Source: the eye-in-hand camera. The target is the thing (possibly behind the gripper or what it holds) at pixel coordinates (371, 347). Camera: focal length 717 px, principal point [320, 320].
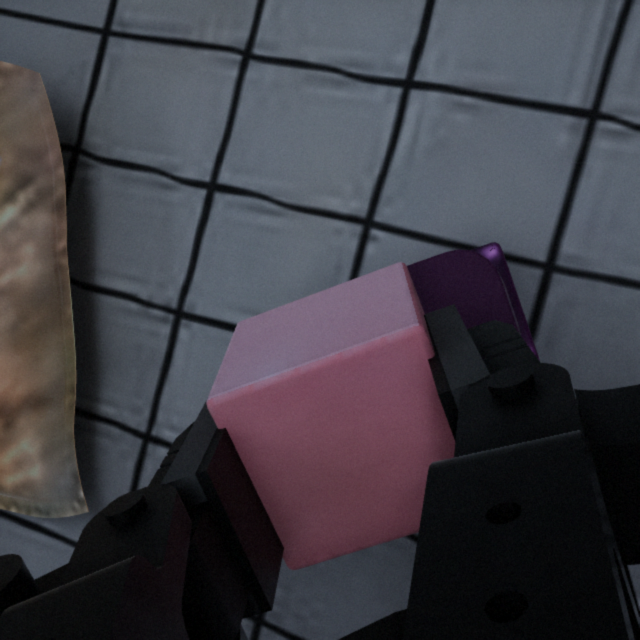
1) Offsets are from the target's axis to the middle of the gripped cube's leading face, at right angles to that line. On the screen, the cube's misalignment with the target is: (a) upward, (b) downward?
(b) downward
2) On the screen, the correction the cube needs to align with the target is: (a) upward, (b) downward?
(a) upward
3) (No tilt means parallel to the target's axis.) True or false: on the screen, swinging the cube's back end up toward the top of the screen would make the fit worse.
False
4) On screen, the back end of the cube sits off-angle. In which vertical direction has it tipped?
Down
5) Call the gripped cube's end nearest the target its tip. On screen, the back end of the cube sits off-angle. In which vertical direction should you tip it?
Up
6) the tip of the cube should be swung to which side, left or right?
right
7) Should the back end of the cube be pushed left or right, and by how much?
Left, 14°
